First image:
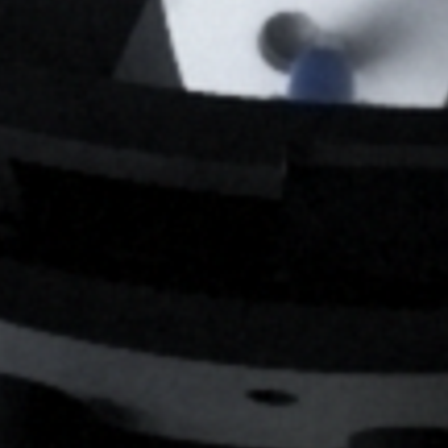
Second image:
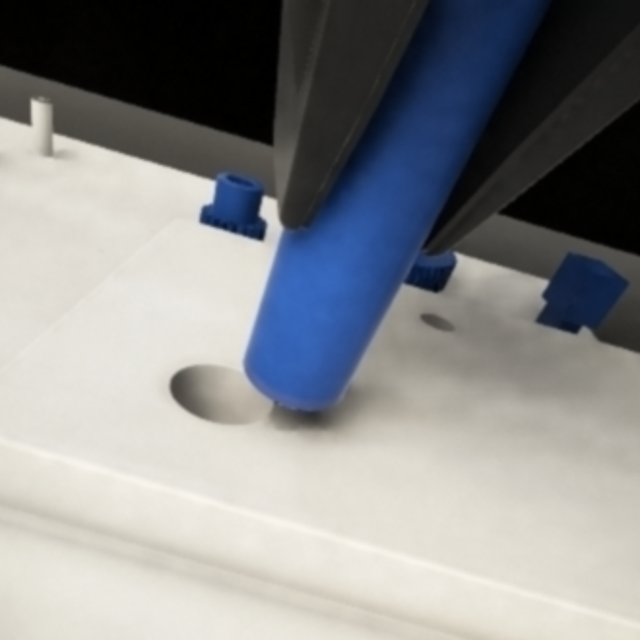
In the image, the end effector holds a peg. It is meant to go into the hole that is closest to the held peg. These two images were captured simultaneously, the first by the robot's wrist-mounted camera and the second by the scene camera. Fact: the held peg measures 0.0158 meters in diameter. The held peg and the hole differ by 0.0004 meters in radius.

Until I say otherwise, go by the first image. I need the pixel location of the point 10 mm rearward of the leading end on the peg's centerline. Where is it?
(321, 92)
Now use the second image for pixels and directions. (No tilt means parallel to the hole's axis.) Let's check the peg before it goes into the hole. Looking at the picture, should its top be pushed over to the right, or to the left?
Left
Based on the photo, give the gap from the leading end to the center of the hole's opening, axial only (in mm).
8 mm
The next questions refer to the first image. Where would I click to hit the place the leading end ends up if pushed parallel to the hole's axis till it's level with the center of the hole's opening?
(323, 67)
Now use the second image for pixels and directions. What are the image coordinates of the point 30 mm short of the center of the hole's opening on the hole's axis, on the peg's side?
(266, 192)
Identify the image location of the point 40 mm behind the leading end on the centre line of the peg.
(431, 39)
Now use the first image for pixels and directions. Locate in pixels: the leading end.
(322, 75)
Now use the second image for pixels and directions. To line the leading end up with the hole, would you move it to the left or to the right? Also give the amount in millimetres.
Left, 10 mm
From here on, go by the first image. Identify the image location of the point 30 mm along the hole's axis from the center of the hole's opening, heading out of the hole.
(281, 73)
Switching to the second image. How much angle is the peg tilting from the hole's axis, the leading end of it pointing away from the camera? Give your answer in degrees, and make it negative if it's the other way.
7
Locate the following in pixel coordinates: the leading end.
(293, 375)
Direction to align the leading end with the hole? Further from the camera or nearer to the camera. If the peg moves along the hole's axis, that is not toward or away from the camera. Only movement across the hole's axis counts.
Further
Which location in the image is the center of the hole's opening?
(222, 391)
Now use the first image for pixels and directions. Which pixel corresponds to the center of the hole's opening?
(291, 43)
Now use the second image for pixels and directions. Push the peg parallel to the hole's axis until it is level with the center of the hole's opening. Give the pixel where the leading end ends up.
(280, 417)
